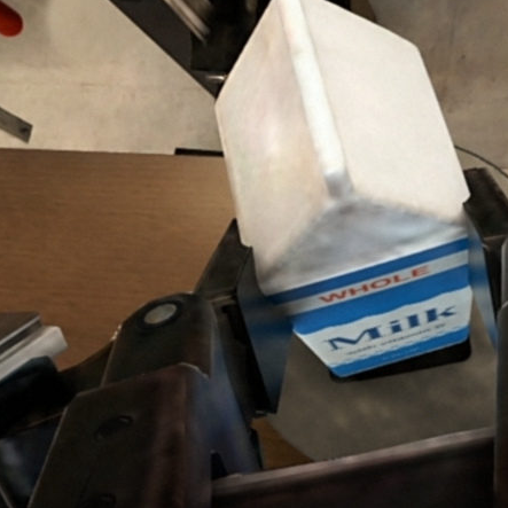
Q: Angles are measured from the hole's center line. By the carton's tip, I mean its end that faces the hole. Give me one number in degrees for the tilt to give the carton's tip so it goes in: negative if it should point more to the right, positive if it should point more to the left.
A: -5.5°
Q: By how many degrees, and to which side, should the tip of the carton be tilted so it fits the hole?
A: 5.5° to the right
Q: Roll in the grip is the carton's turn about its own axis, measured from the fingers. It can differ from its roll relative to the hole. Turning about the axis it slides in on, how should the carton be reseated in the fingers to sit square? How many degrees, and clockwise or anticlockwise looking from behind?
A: 5.4 degrees clockwise
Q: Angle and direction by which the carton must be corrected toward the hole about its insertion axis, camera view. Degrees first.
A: 7.1° clockwise
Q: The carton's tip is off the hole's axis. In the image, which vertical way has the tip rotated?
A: Down
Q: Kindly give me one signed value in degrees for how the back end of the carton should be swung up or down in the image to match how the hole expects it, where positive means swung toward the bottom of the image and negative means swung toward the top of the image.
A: +9.7°
